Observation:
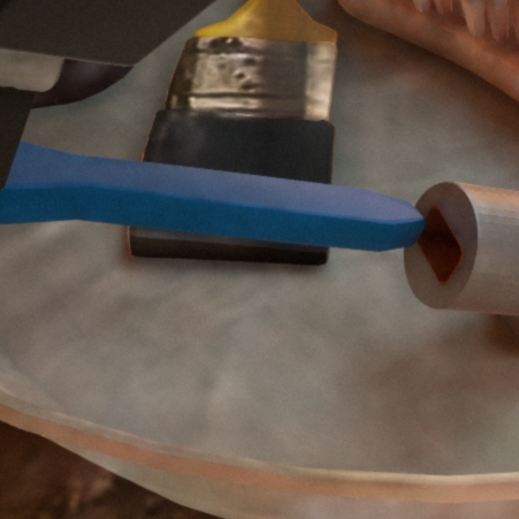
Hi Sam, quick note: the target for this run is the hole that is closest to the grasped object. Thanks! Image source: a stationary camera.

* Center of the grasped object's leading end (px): [412, 224]
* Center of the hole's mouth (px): [438, 244]
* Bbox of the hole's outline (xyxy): [415, 203, 464, 287]
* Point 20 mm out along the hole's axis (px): [367, 236]
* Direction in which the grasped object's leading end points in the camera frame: [0.79, 0.07, 0.60]
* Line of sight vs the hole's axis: 55 degrees
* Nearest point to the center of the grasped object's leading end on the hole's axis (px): [431, 243]
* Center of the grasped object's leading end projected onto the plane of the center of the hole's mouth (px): [419, 225]
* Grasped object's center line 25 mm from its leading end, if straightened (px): [322, 213]
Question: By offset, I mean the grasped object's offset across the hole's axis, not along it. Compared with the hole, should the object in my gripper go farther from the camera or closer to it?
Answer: It should go closer to the camera.
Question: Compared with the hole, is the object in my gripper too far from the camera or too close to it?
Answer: It's too far from the camera.
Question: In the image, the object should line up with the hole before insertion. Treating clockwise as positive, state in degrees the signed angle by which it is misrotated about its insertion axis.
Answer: -7°
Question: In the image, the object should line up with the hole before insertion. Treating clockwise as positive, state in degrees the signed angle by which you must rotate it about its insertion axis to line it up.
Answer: +7°
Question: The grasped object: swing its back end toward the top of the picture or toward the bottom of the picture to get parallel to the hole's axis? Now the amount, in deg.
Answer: 1 degree up
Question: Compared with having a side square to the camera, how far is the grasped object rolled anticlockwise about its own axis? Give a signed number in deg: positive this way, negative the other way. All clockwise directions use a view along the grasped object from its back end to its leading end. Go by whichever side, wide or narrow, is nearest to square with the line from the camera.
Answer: -31
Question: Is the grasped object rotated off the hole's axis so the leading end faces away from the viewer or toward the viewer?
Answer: Away
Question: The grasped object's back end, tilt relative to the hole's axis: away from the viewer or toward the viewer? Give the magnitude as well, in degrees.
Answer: 7 degrees toward
